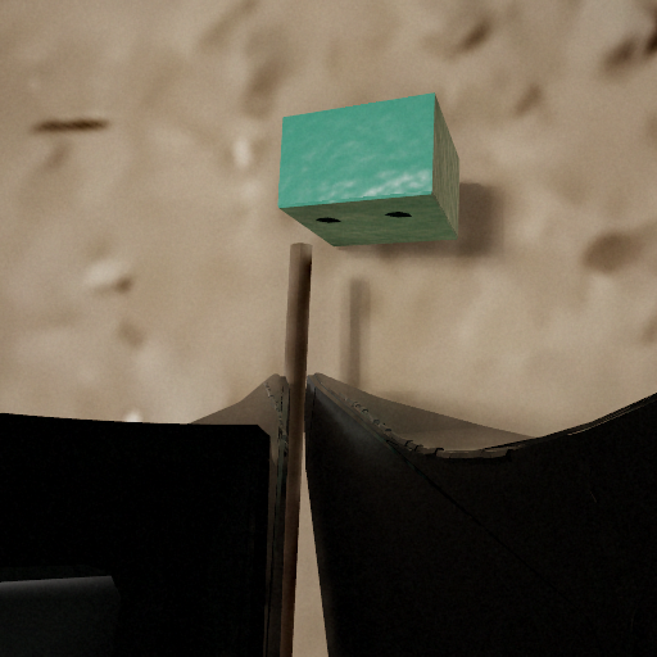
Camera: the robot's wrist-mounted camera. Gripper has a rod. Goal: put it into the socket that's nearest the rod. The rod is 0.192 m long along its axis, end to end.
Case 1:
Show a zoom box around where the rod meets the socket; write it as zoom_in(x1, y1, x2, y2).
zoom_in(190, 190, 420, 420)
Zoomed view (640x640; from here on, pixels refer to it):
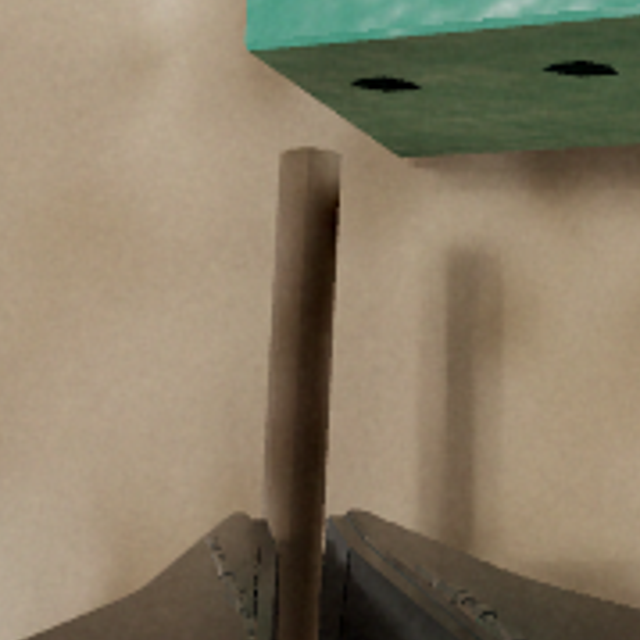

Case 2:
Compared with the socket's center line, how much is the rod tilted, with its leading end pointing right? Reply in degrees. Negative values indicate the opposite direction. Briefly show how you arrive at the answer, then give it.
Leading end at [312, 151]
30 mm back along its center line: [291, 544]
If it were straight, that would be at [292, 544]
The difference has a component of 1.0 px left
At about 13.41 px/mm, that's 1.0 / 13.41 = 0.1 mm
Its rear end leans asin(0.1 / 30) = 0° that way
Answer: 0

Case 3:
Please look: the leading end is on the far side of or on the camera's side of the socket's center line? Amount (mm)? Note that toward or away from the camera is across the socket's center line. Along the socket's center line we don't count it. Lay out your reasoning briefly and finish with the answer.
Leading end at [312, 151], socket at [382, 84]
Gap along the axis ≈ 5.5 mm
Pushed straight in, it lands at [316, 82]
Its miss has a component of 1.3 px away from the camera
Scale that way ≈ 3.97 px/mm
Offset = 1.3 / 3.97 = 0.3 mm
Answer: 0.3 mm to the far side
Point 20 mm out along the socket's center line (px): [369, 341]
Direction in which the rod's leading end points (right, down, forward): [0.05, -0.99, 0.10]
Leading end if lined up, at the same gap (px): [378, 154]
